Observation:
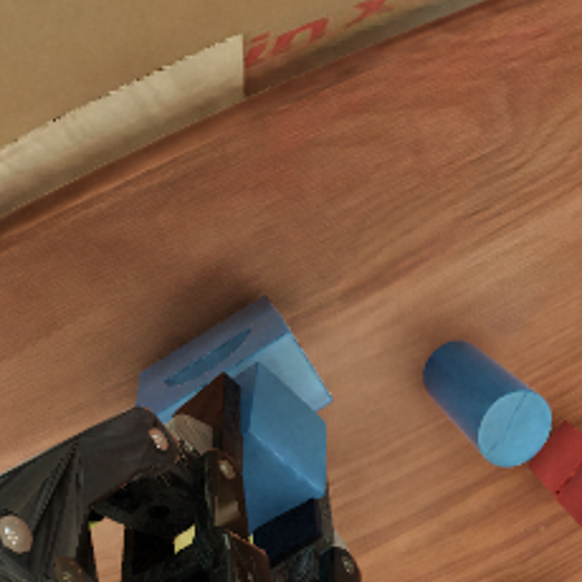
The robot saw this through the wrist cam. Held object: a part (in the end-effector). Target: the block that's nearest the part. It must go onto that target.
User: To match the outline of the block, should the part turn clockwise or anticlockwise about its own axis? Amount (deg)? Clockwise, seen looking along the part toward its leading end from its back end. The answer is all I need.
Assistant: Clockwise, 12°
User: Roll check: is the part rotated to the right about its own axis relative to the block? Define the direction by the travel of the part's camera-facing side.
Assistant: No
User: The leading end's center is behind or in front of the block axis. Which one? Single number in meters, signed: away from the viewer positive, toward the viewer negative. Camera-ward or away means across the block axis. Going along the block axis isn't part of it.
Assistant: -0.009
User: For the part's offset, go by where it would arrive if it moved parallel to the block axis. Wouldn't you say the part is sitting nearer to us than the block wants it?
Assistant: Yes
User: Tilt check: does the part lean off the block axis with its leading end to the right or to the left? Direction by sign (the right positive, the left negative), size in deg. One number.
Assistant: 15
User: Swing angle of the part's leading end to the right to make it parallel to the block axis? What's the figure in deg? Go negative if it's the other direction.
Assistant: -15
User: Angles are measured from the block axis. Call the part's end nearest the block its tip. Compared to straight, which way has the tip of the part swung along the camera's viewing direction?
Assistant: Toward the camera
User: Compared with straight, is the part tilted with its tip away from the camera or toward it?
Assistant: It's tilted with its tip toward the camera.
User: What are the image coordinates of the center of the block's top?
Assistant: (233, 416)
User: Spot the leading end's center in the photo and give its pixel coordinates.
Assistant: (255, 417)
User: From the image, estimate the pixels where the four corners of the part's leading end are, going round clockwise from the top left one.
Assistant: (184, 412), (258, 358), (328, 421), (253, 468)
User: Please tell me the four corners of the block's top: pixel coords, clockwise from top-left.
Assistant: (130, 429), (290, 330), (335, 402), (180, 494)
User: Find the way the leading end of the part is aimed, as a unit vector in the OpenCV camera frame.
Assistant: [0.16, -0.52, 0.84]
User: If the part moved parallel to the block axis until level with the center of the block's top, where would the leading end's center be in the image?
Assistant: (246, 385)
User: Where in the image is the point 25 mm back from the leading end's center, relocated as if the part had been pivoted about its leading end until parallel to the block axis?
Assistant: (266, 455)
